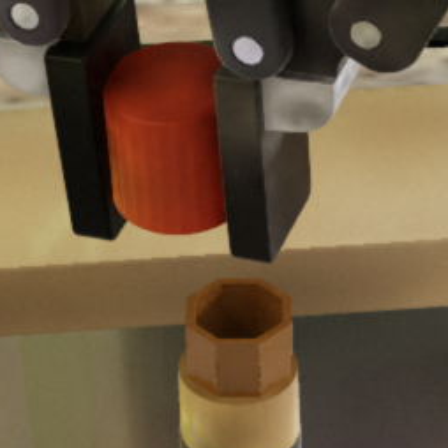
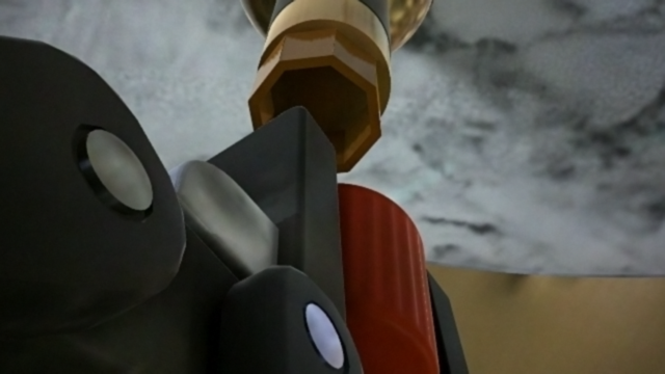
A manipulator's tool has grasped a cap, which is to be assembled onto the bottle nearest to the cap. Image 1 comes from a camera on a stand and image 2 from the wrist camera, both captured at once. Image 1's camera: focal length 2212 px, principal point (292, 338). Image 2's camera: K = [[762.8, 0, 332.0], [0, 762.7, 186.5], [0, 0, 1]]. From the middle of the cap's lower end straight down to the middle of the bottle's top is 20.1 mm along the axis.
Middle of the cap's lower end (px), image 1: (181, 189)
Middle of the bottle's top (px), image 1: (237, 310)
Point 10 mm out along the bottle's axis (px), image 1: (236, 263)
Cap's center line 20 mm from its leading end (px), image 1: (170, 92)
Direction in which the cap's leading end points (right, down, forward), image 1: [0.06, 0.73, 0.69]
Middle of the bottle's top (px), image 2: (315, 119)
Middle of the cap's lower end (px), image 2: (331, 267)
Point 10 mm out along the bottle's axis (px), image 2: (311, 151)
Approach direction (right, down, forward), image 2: [0.03, -0.49, 0.87]
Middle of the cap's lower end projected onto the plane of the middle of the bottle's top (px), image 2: (336, 187)
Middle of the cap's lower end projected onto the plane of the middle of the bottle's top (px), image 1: (186, 286)
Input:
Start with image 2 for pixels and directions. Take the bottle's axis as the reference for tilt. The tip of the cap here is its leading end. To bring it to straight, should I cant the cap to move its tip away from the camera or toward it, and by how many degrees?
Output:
Tip toward the camera, 2°
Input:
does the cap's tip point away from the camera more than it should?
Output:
yes
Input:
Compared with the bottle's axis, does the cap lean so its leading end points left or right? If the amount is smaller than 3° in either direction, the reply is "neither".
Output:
Left
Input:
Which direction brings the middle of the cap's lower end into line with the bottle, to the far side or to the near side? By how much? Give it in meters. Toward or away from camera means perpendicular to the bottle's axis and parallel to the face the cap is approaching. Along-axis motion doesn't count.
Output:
Near side, 0.0103 m
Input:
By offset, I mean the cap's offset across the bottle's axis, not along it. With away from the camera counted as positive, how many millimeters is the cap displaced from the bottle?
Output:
10.3 mm
